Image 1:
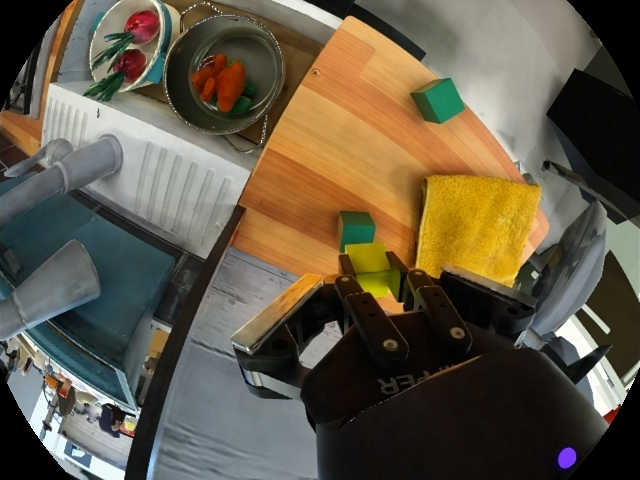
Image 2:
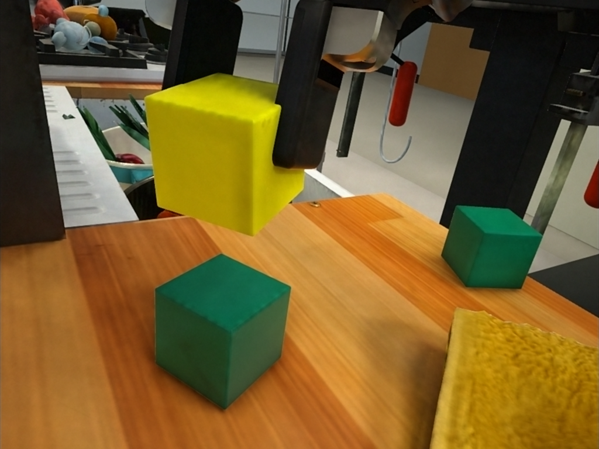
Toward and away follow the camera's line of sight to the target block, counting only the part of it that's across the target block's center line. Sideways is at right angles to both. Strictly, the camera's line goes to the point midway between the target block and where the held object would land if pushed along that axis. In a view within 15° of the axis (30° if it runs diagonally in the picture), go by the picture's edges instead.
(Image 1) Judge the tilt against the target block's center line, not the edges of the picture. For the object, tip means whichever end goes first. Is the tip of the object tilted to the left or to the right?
The tip is tilted to the right.

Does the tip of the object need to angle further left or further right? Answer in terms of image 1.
Further left

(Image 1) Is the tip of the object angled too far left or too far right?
Too far right

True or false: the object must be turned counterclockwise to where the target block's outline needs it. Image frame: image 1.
False

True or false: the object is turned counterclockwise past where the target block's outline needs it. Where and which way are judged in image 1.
True

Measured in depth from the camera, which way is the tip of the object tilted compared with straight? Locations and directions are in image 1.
Toward the camera

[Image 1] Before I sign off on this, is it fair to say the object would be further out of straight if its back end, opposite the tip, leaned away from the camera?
Yes

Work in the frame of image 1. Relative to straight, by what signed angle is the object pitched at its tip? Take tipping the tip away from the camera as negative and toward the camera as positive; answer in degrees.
+6°

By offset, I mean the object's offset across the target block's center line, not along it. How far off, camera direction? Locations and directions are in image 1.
1.9 mm too close to the camera.

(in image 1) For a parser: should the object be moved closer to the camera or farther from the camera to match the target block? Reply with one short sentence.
It should be moved farther from the camera.

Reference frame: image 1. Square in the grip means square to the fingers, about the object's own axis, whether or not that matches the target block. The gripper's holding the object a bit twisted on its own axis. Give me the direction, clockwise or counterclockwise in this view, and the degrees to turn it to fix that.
Clockwise, 2°

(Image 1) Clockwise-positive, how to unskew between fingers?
+2°
